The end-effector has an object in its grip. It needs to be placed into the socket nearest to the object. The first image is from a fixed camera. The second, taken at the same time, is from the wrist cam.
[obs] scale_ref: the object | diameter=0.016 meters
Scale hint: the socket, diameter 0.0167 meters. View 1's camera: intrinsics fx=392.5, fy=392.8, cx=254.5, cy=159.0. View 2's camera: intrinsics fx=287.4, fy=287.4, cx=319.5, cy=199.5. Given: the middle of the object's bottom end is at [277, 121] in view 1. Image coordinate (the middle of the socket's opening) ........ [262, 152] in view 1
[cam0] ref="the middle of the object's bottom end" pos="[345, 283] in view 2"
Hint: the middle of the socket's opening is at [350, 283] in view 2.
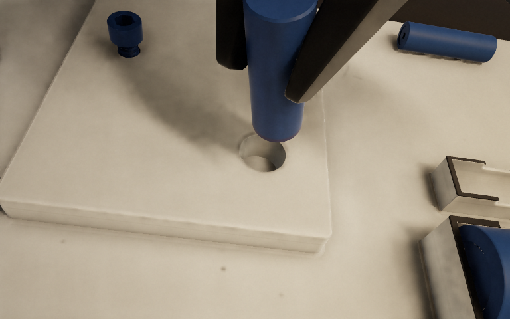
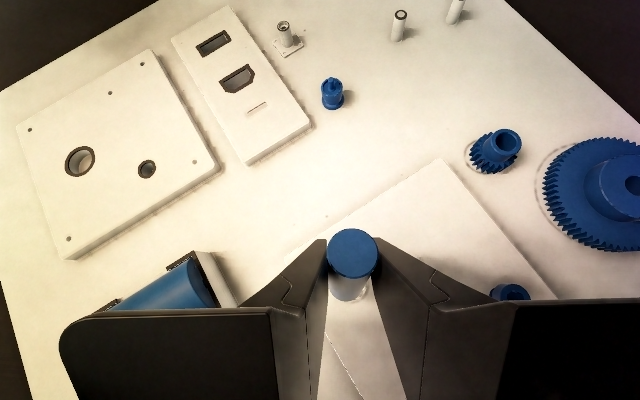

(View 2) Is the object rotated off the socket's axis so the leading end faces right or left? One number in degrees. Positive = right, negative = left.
-4

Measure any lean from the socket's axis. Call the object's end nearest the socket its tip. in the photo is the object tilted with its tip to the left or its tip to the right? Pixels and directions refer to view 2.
left

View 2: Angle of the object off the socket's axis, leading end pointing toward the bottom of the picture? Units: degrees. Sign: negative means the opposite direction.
13

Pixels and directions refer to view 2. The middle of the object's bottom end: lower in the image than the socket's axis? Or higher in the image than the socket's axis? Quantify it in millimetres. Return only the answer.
Higher, 0.7 mm

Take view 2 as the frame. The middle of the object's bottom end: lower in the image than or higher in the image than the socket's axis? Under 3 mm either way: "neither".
neither
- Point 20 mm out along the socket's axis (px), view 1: [272, 115]
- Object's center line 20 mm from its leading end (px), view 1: [278, 81]
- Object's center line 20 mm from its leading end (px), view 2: [347, 273]
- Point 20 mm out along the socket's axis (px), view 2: [350, 284]
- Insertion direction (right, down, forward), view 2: [0.10, 0.24, 0.97]
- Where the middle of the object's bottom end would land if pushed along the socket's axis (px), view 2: [346, 281]
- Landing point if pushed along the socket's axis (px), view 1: [266, 156]

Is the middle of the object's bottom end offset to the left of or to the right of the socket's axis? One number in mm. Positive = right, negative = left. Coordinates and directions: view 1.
1.9

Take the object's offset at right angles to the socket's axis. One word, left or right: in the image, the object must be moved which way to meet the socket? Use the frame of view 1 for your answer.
left
